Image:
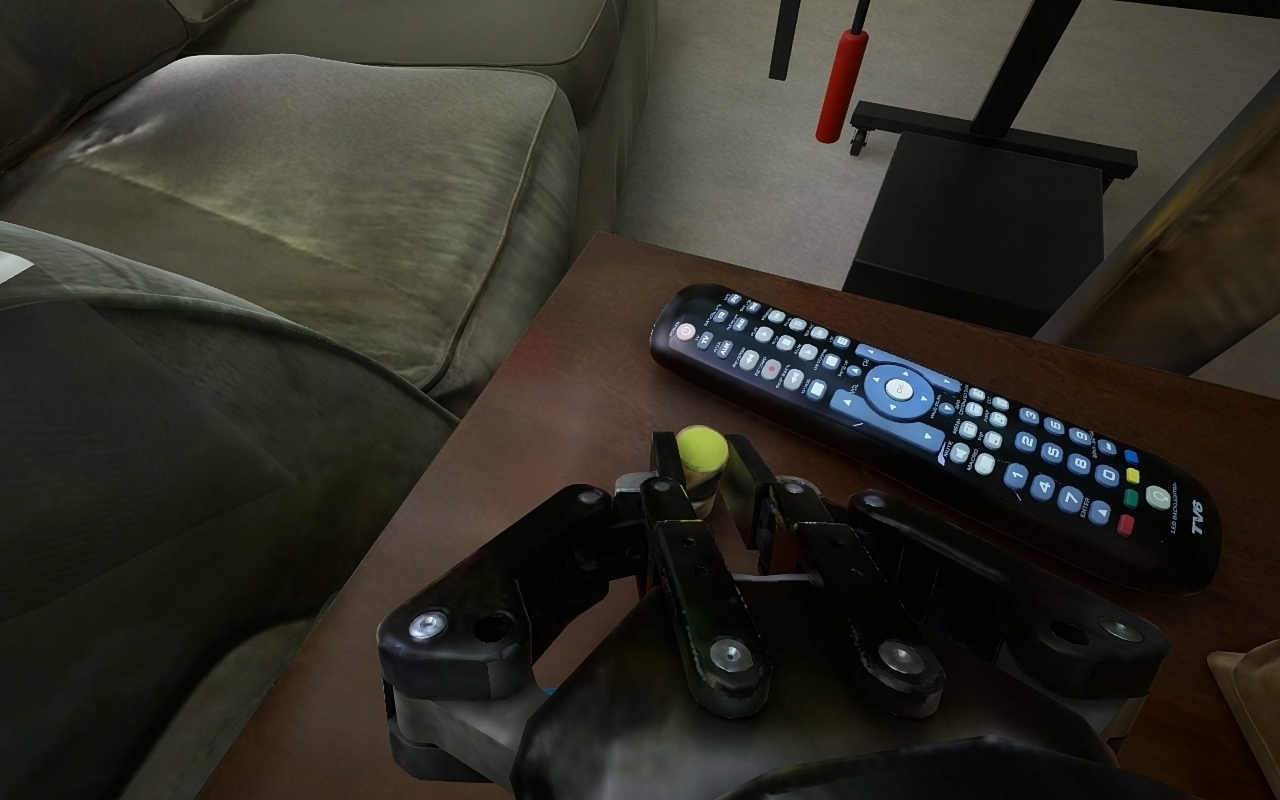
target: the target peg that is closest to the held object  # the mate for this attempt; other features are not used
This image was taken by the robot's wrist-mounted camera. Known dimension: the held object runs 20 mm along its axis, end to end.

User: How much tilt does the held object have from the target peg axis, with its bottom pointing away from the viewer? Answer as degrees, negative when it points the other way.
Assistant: -4
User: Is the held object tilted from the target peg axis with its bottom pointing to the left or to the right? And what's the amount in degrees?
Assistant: left, 4°
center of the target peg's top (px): (693, 479)
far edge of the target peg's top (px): (696, 457)
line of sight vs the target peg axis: 26°
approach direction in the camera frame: [0.01, 0.57, 0.82]
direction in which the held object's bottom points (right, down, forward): [-0.07, 0.61, 0.79]
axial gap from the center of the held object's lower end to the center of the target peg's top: 2 mm
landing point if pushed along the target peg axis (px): (692, 477)
